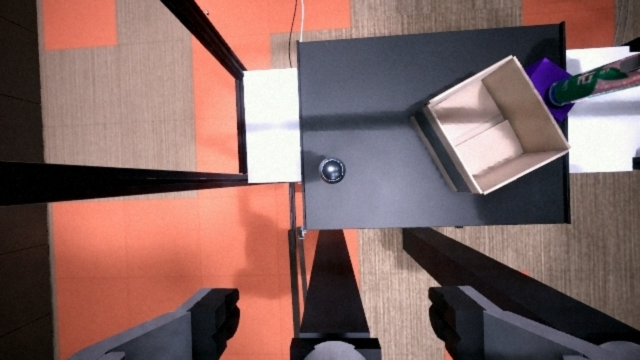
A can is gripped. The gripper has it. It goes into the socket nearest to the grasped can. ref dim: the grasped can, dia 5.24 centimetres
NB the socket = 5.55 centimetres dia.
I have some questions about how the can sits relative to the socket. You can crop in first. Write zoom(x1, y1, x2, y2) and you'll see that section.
zoom(470, 10, 640, 180)
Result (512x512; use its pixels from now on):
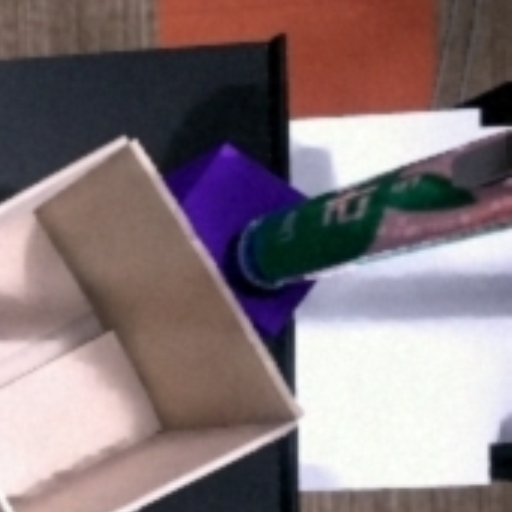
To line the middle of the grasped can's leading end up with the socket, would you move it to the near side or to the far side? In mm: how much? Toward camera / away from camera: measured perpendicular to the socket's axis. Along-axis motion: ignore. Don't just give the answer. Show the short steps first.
Leading end at (269, 251), socket at (264, 260)
Gap along the axis ≈ 5.5 mm
Pushed straight in, it lands at (260, 255)
Its miss has a component of 1.4 px to the near side
Scale that way ≈ 1.48 px/mm
Offset = 1.4 / 1.48 = 0.9 mm
Answer: Far side, 0.9 mm
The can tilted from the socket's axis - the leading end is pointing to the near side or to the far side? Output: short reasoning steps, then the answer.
If it were straight, the can would be seen about 50° from end-on
It's seen about 56° from end-on
Its tail end leans 56 - 50 = 6° to the far side, so its leading end points to the near side
Answer: Near side
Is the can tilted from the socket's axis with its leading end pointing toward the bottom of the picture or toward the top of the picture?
Up
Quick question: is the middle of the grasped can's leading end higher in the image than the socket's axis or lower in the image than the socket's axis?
Higher
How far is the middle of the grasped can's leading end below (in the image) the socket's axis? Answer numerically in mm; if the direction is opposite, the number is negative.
-4.7
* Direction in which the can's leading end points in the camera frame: [-0.09, -0.05, 0.99]
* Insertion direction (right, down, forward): [0.05, -0.01, 1.00]
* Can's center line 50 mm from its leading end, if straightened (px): (363, 217)
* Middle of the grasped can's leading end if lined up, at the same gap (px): (273, 257)
